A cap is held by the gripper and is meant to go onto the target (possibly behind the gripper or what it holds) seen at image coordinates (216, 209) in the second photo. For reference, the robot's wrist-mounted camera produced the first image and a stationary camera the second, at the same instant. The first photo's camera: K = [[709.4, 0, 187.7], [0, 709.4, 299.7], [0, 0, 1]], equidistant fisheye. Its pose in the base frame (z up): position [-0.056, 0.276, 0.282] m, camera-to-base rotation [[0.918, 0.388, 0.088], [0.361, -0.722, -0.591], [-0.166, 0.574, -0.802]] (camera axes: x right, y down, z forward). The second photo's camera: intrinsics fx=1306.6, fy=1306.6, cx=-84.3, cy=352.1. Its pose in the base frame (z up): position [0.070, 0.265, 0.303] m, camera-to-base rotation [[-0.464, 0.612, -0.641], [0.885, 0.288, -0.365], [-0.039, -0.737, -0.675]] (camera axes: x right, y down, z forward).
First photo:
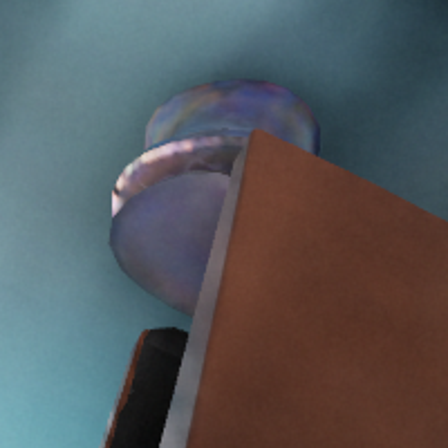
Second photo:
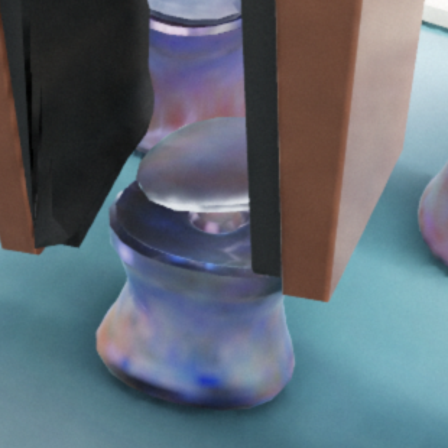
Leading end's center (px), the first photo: (207, 248)
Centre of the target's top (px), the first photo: (214, 229)
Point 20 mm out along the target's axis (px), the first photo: (183, 340)
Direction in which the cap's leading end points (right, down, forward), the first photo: [0.26, -0.66, 0.71]
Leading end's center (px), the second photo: (228, 169)
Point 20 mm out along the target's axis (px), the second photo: (239, 51)
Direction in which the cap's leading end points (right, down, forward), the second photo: [0.15, 0.80, 0.58]
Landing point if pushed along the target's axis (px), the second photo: (222, 209)
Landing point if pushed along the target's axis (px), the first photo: (214, 223)
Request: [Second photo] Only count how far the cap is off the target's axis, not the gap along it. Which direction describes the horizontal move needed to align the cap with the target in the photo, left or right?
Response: Left
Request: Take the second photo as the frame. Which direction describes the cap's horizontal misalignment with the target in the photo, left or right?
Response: Right
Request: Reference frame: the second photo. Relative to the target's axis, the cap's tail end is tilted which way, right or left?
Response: Left
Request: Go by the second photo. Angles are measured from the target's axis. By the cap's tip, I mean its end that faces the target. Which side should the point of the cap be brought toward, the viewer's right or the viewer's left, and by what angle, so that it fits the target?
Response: The viewer's left, 8°
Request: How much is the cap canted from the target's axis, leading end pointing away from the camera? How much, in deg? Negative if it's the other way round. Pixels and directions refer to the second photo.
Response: -5
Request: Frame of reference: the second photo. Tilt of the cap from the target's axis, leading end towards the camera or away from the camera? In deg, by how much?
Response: Towards, 5°
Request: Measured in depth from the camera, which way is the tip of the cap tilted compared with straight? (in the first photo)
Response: Toward the camera
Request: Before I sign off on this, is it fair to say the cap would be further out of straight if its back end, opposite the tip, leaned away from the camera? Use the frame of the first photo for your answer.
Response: Yes
